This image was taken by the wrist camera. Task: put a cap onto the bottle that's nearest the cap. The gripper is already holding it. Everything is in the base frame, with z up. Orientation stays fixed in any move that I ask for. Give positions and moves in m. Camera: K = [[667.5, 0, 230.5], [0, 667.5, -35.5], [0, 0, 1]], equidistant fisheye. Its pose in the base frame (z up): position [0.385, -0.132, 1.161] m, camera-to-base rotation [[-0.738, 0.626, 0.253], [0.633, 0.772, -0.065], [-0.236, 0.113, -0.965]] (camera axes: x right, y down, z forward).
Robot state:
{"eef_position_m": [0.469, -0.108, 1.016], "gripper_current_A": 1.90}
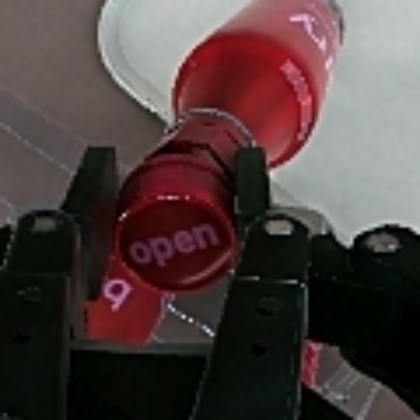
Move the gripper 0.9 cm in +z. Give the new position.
[0.469, -0.108, 1.025]

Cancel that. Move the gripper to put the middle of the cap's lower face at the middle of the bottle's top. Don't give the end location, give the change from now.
[-0.004, -0.003, -0.004]

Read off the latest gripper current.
1.90 A
